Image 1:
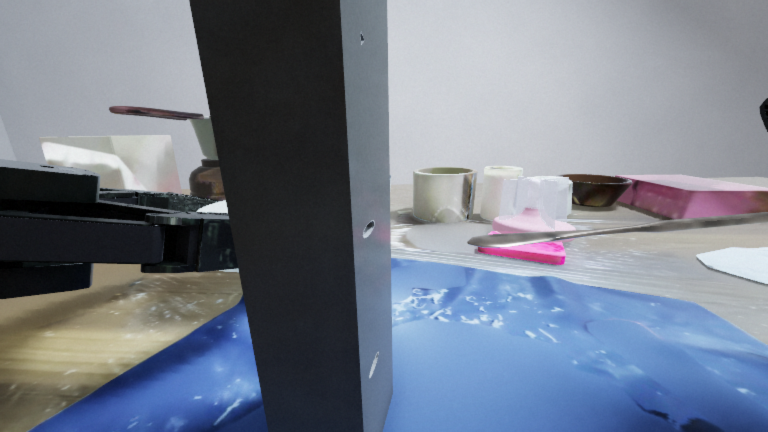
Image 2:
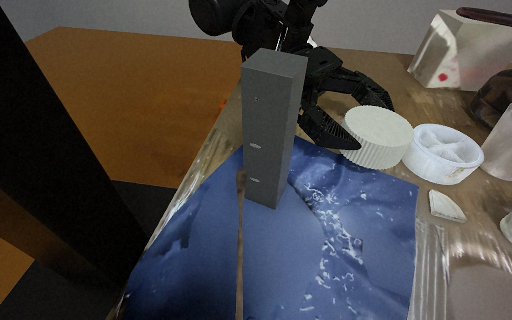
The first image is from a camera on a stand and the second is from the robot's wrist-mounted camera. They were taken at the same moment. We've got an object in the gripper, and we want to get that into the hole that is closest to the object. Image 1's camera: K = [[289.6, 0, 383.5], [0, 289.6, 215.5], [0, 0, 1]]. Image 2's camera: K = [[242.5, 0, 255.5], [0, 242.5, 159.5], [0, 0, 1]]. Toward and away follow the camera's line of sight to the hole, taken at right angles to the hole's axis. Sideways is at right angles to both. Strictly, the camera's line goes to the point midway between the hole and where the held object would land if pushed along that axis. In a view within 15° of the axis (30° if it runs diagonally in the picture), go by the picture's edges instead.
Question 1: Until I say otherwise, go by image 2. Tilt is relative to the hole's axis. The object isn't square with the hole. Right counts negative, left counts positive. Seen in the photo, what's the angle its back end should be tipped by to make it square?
24.7°
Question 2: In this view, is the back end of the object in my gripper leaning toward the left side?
No
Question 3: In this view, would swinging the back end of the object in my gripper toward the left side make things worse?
No
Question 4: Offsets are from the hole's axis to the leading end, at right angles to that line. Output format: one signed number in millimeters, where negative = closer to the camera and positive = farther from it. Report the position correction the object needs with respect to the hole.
-2.1
